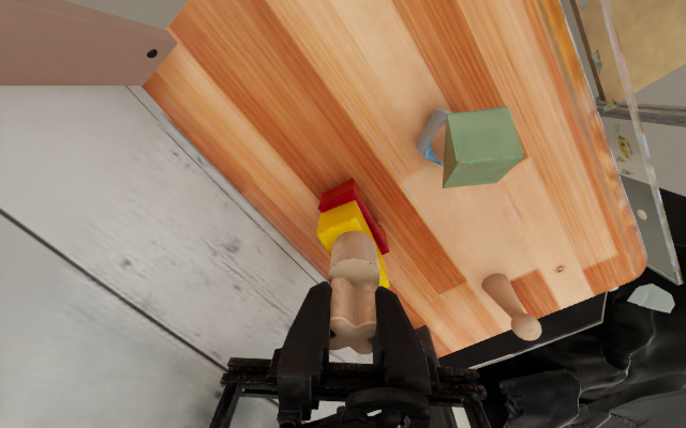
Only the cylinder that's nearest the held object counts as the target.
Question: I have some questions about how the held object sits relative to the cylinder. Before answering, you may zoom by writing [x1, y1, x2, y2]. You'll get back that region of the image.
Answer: [290, 230, 440, 380]
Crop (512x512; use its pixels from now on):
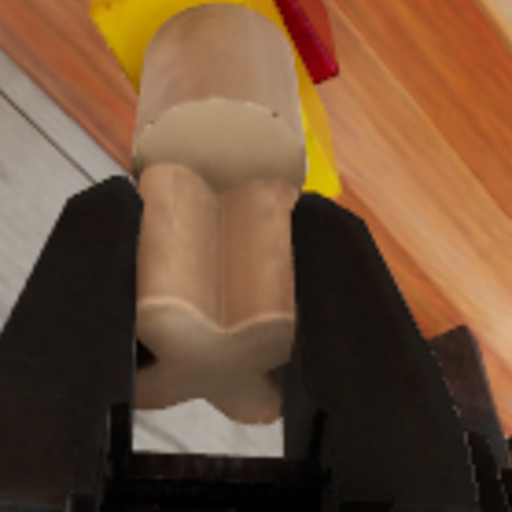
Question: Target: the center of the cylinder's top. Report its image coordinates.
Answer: (219, 170)
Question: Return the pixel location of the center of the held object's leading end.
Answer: (209, 227)
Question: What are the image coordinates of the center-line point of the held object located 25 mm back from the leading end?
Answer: (210, 368)
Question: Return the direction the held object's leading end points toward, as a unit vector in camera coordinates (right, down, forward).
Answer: [0.02, -0.52, 0.85]
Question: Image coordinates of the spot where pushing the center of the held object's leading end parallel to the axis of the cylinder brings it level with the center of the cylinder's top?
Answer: (209, 220)
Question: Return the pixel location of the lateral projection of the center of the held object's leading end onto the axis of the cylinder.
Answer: (219, 177)
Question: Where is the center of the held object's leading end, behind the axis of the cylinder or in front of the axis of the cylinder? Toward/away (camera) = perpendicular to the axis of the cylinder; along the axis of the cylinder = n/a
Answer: behind
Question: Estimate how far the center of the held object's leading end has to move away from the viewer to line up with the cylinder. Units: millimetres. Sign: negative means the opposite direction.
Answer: -11
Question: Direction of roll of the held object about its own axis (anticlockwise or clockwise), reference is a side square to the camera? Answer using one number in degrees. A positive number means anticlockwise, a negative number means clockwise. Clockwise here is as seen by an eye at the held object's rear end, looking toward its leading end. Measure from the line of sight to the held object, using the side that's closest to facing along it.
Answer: -11
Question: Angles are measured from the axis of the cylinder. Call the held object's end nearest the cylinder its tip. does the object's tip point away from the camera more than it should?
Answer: no
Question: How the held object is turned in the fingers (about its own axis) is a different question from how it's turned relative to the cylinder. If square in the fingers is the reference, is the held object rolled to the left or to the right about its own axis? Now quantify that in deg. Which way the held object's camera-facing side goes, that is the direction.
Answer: right, 8°
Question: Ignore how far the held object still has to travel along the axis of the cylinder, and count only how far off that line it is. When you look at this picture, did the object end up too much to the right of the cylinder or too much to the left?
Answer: left
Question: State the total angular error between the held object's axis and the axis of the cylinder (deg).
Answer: 5°
